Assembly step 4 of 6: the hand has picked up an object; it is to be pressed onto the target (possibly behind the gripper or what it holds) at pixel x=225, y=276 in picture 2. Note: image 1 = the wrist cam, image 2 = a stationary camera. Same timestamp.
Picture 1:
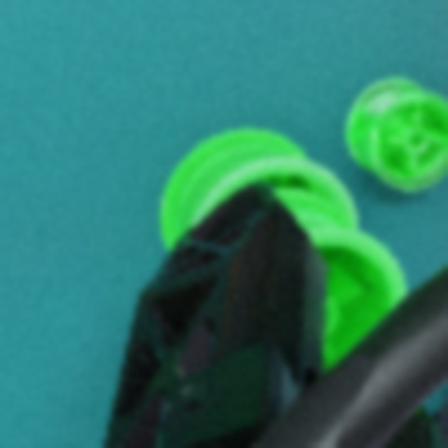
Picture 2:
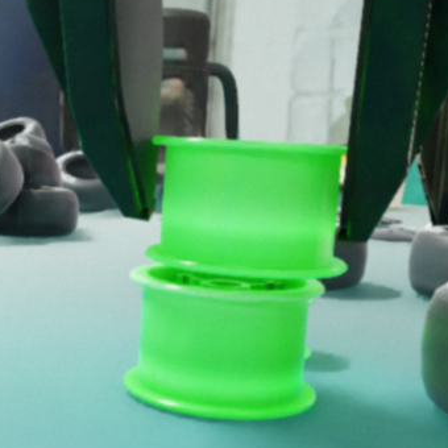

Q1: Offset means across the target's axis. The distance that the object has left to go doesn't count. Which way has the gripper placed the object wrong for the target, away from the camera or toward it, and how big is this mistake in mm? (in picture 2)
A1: Toward the camera, 3.5 mm.

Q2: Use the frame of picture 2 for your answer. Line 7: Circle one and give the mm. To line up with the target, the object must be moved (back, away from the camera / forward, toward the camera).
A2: Back, away from the camera, 3.5 mm

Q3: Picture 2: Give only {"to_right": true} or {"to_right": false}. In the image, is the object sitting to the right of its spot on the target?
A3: {"to_right": true}
